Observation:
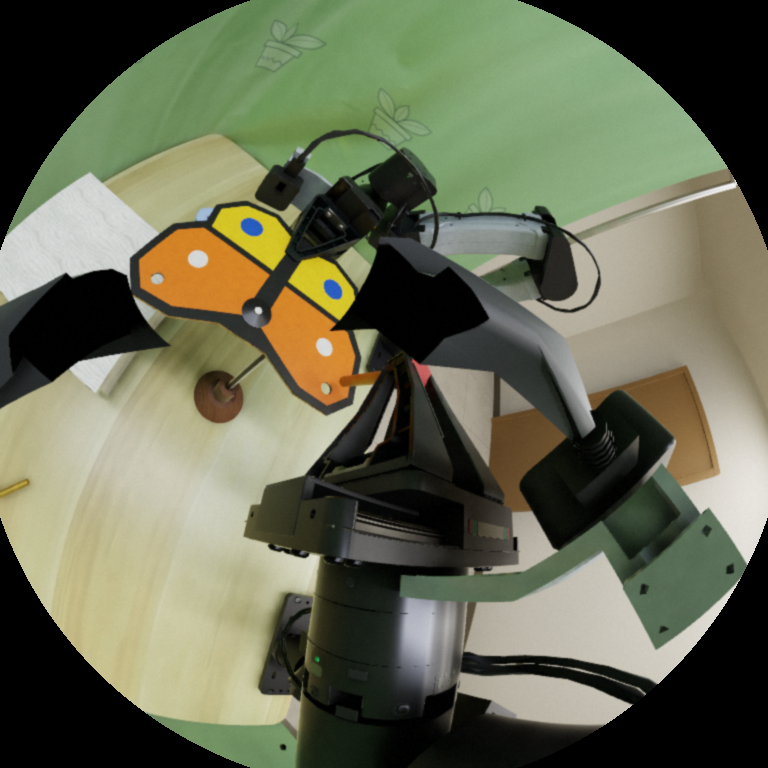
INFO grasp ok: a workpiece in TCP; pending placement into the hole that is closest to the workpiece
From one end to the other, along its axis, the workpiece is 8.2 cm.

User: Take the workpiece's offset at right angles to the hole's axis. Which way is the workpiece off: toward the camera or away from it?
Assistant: Away from the camera, 4 mm.
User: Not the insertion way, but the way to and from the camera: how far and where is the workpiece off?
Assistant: 4 mm too far from the camera
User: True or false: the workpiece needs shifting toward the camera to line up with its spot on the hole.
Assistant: True
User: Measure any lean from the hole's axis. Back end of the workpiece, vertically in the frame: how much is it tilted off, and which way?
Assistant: 8°, down
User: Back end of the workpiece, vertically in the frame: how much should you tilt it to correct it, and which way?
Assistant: 8°, up
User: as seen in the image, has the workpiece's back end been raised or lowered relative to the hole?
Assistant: it's been lowered.
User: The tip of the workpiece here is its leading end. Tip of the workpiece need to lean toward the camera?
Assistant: Yes
